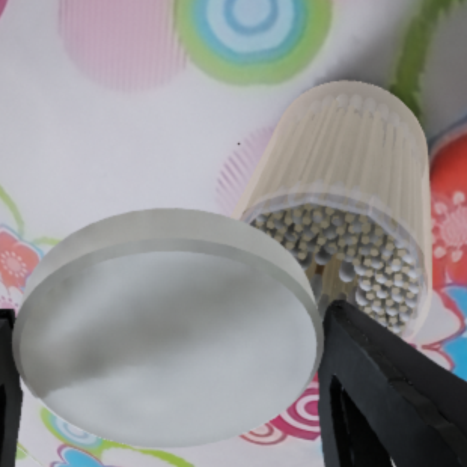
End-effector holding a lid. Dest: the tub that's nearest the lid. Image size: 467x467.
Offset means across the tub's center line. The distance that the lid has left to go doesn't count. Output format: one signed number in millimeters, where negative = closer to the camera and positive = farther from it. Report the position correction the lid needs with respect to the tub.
5.2
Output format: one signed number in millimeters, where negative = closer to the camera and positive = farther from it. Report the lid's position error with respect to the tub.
-5.2
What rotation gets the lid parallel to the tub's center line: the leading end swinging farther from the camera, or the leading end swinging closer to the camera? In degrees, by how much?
closer, 5°
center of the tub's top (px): [318, 292]
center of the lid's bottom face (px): [168, 332]
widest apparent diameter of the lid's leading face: 293 px
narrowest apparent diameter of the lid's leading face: 208 px
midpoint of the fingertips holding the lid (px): [167, 336]
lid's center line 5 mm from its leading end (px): [169, 351]
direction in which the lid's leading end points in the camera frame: [0.01, -0.49, 0.87]
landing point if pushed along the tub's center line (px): [221, 237]
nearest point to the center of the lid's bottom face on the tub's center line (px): [287, 398]
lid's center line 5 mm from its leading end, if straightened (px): [158, 350]
